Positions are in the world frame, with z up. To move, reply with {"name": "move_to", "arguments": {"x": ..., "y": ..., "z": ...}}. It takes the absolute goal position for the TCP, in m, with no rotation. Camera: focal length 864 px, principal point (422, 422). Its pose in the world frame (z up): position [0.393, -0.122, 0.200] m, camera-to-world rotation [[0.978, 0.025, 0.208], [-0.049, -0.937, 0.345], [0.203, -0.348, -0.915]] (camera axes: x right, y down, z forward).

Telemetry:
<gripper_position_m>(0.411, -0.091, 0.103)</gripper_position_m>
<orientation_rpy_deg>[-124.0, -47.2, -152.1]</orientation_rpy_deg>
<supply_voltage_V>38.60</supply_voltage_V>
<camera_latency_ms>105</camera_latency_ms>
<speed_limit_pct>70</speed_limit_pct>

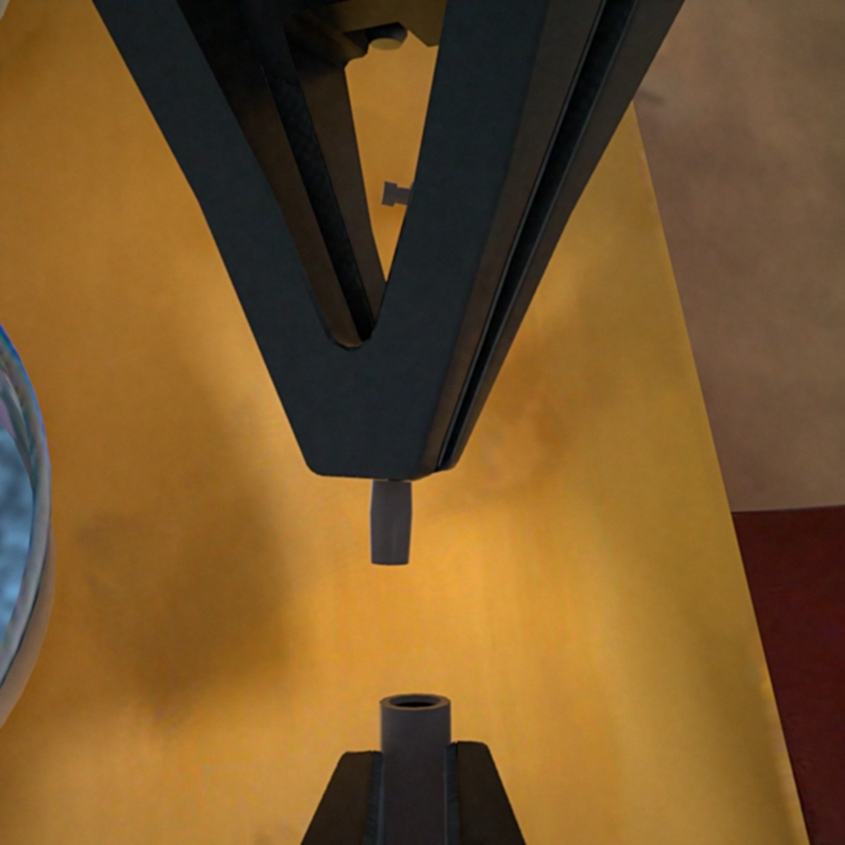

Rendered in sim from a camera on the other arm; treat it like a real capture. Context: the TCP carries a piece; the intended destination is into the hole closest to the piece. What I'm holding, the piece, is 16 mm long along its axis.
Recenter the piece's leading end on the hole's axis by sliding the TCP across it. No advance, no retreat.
{"name": "move_to", "arguments": {"x": 0.414, "y": -0.091, "z": 0.102}}
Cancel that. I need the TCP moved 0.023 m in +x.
{"name": "move_to", "arguments": {"x": 0.434, "y": -0.091, "z": 0.103}}
